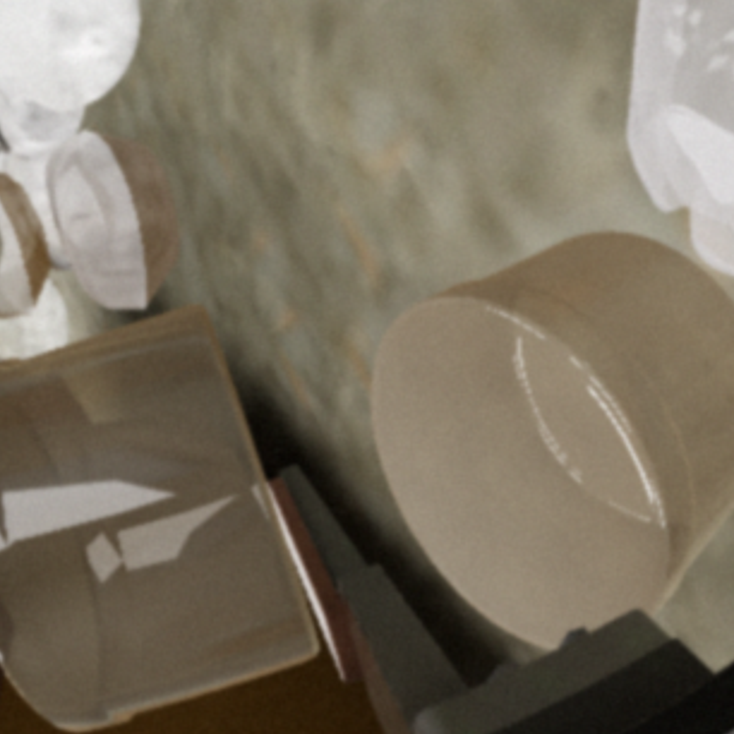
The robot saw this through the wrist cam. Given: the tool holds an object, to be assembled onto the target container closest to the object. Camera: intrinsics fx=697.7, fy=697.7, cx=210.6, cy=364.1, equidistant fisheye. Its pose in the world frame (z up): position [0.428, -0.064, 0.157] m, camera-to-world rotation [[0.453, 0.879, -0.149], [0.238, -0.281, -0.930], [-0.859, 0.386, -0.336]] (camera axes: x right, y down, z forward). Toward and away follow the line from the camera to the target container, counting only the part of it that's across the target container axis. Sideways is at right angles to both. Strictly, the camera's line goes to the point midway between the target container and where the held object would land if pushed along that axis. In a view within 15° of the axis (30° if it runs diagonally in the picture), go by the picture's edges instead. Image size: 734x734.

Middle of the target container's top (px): (494, 491)
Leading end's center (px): (262, 478)
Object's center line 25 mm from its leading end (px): (165, 509)
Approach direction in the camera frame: [0.86, -0.39, 0.34]
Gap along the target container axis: 39.1 mm
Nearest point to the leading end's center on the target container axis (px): (365, 579)
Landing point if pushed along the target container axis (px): (385, 411)
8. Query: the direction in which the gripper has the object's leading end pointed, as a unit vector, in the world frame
[0.15, 0.32, -0.94]
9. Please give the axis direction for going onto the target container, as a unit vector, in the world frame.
[0.00, 0.00, -1.00]
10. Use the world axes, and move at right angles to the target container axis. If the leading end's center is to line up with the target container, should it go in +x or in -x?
+x
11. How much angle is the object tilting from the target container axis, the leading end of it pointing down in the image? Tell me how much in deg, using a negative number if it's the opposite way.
11
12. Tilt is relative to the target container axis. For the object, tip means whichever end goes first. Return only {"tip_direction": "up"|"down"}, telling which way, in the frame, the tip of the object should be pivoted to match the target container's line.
{"tip_direction": "up"}
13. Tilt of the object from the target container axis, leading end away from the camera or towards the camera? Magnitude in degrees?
18° towards
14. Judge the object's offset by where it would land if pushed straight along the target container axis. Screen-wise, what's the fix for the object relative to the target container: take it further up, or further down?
Take it further down on the screen.
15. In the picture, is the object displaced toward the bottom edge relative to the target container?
No
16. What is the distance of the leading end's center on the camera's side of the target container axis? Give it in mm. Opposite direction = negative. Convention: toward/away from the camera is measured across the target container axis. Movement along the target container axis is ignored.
-24.2
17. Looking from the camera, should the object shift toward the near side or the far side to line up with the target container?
Near side
